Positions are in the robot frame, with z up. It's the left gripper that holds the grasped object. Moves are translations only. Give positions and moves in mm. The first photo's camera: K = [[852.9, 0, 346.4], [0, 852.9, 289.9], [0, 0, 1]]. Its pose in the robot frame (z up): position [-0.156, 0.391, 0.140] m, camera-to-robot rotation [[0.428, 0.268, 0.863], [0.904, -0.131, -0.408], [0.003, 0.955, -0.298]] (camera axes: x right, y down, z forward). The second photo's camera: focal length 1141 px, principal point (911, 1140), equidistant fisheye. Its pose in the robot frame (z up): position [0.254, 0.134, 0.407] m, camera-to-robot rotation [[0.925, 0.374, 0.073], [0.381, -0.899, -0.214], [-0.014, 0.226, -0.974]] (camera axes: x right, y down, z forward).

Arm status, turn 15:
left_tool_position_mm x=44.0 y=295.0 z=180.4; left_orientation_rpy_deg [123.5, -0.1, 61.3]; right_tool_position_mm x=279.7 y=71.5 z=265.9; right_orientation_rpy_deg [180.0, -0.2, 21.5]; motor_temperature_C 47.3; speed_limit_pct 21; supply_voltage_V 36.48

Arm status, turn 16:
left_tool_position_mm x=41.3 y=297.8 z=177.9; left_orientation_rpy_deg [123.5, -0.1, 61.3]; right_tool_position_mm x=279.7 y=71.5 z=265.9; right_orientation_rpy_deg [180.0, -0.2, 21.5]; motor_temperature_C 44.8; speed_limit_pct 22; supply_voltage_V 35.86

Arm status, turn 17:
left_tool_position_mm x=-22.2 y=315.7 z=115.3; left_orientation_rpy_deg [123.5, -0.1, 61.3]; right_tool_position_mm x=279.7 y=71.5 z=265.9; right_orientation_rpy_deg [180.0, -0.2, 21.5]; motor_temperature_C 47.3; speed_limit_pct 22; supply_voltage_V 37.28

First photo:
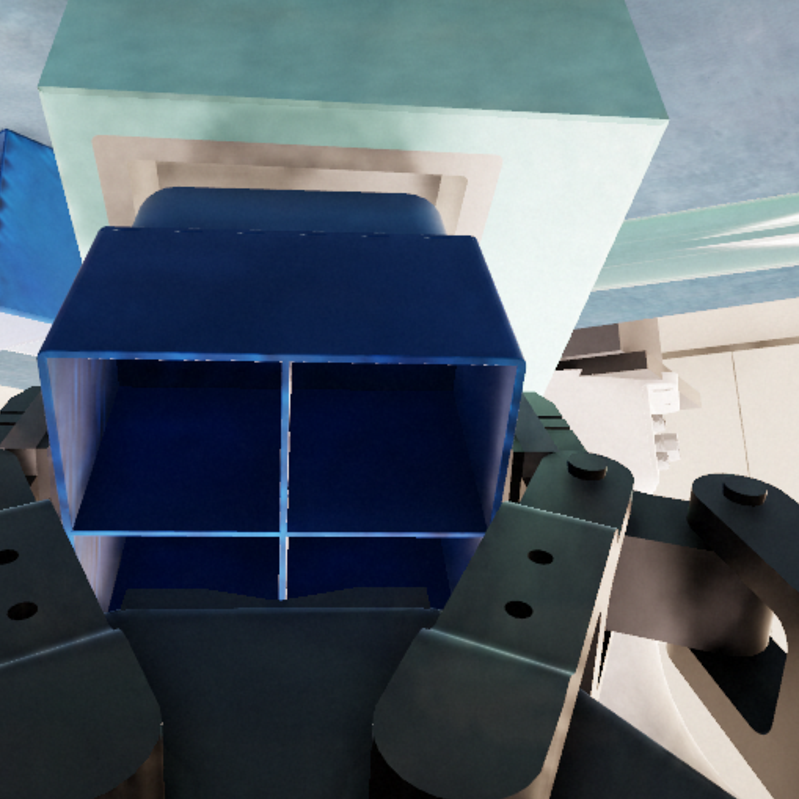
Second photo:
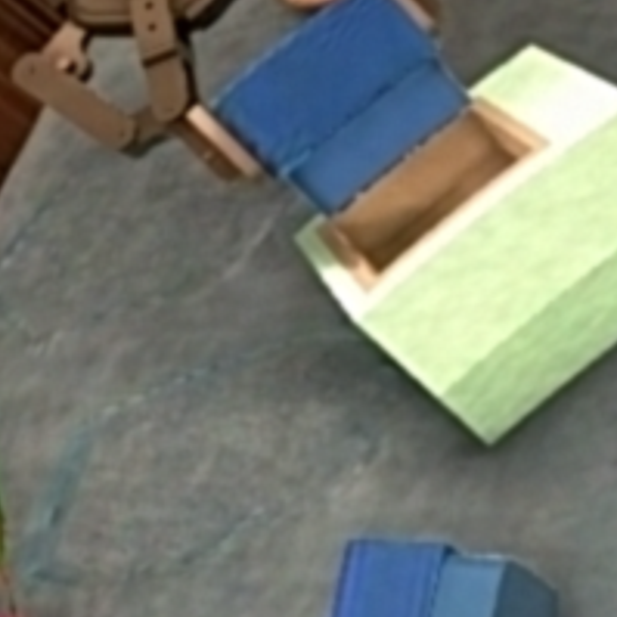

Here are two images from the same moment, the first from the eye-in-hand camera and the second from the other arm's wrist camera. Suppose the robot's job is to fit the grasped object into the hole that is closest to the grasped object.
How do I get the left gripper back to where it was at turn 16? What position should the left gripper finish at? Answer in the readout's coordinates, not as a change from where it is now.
x=41.3 y=297.8 z=177.9
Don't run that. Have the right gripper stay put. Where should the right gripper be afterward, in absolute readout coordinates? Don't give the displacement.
x=279.7 y=71.5 z=265.9
